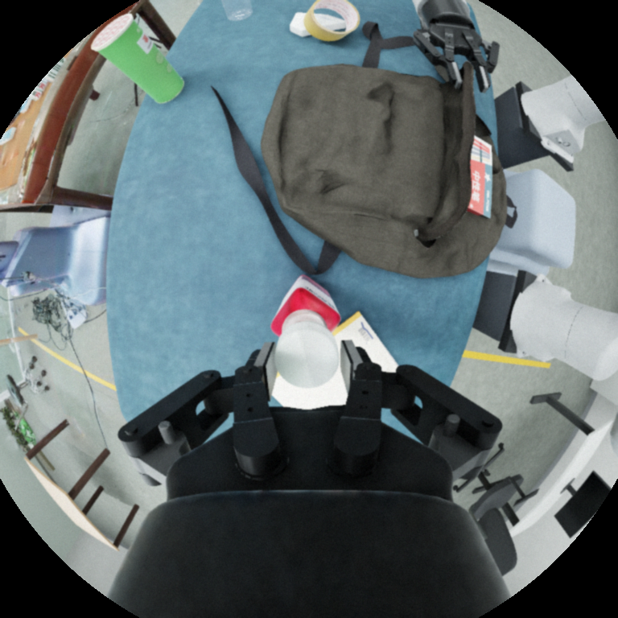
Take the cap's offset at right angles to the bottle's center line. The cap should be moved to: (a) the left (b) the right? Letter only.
a

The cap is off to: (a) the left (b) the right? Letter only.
b

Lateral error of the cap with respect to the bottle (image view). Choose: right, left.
Right

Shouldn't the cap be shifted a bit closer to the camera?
No

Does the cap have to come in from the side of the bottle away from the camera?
No
